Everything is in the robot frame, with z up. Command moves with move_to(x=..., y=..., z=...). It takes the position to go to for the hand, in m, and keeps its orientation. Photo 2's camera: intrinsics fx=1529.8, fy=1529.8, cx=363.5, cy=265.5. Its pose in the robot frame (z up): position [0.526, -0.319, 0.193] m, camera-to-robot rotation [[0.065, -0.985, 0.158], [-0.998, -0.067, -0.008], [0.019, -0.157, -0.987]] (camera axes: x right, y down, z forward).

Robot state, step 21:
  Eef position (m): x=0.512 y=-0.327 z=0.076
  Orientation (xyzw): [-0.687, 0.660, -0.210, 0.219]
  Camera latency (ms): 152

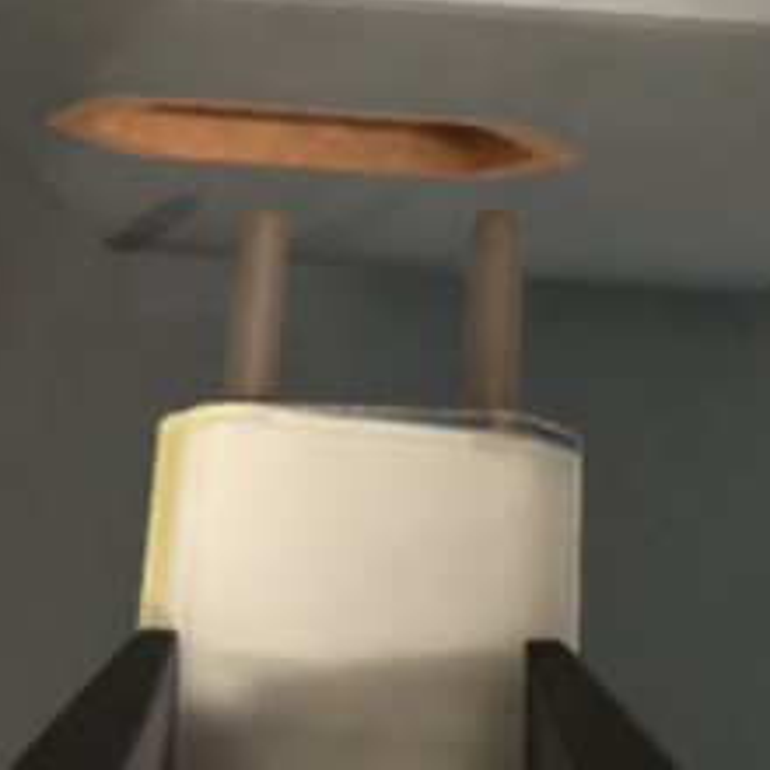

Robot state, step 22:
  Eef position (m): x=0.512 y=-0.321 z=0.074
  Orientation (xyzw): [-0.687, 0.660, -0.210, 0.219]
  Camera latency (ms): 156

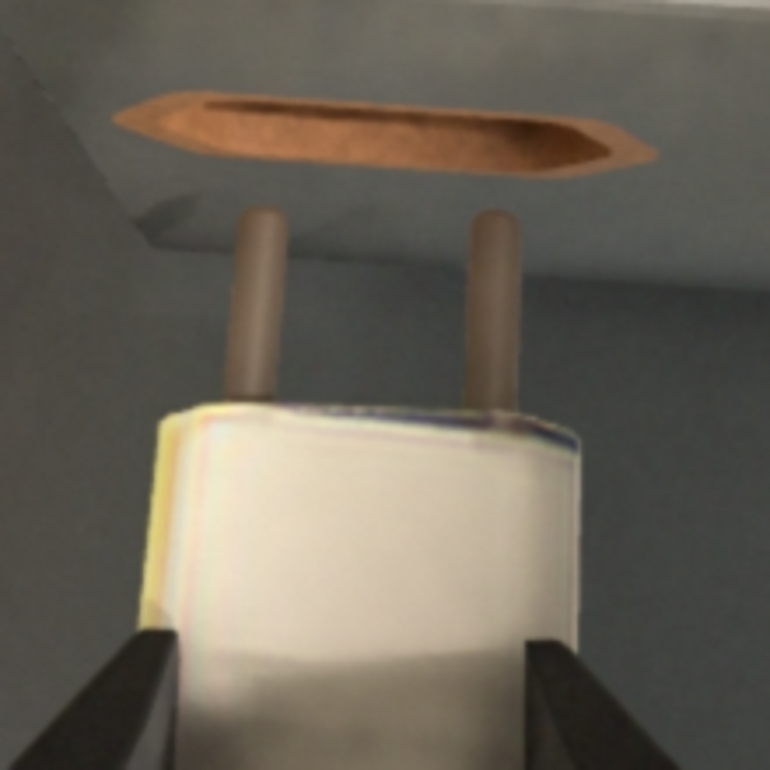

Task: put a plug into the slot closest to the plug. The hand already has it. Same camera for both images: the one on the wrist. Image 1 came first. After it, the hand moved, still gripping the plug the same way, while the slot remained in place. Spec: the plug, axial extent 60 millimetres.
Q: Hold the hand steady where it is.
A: move_to(x=0.512, y=-0.321, z=0.074)
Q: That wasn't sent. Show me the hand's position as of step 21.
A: x=0.512 y=-0.327 z=0.076
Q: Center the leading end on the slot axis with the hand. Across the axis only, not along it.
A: move_to(x=0.512, y=-0.321, z=0.076)
